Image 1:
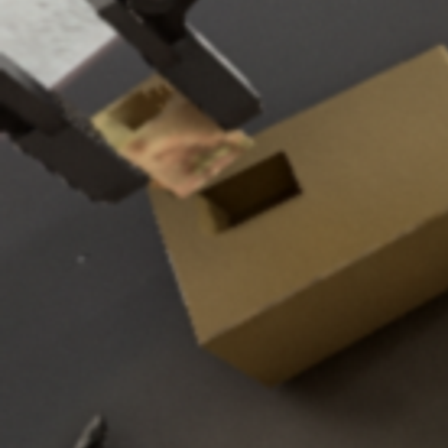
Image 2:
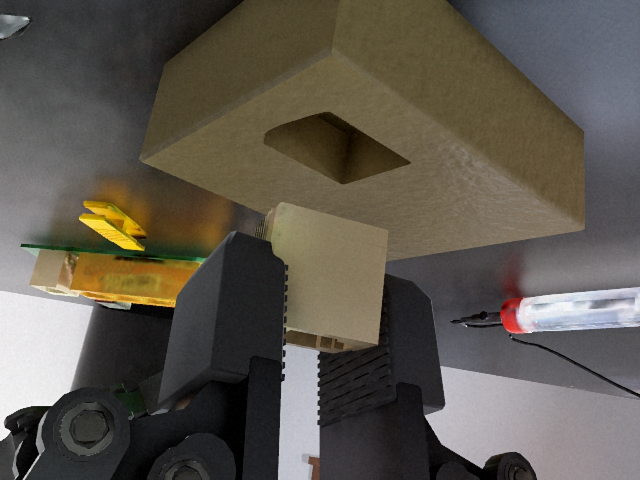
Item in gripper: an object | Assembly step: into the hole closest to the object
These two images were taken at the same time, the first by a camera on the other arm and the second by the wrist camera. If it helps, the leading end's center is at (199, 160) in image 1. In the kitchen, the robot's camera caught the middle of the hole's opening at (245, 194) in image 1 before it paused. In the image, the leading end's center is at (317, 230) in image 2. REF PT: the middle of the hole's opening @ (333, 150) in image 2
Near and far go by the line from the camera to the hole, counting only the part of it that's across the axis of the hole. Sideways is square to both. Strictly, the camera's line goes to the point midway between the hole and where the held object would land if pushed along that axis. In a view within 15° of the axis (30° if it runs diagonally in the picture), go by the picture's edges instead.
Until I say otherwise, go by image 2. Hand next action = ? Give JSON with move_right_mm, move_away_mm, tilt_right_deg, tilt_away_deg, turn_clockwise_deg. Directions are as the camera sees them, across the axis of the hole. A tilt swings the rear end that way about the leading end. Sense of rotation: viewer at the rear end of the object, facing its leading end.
{"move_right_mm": 0.5, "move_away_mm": -0.1, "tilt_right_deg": -1, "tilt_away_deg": 2, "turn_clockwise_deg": 21}
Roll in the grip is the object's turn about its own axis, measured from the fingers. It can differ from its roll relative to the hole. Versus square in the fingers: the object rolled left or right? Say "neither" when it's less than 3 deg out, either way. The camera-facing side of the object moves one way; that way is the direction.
left
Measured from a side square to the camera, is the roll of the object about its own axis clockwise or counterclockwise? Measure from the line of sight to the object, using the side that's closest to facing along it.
clockwise
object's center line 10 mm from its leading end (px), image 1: (160, 129)
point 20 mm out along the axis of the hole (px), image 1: (173, 137)
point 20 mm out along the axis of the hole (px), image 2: (314, 278)
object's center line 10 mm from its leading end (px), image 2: (308, 297)
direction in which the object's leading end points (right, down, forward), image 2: [0.12, -0.93, 0.34]
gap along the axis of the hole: 12.9 mm
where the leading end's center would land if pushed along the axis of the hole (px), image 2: (329, 150)
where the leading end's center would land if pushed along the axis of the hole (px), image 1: (244, 196)
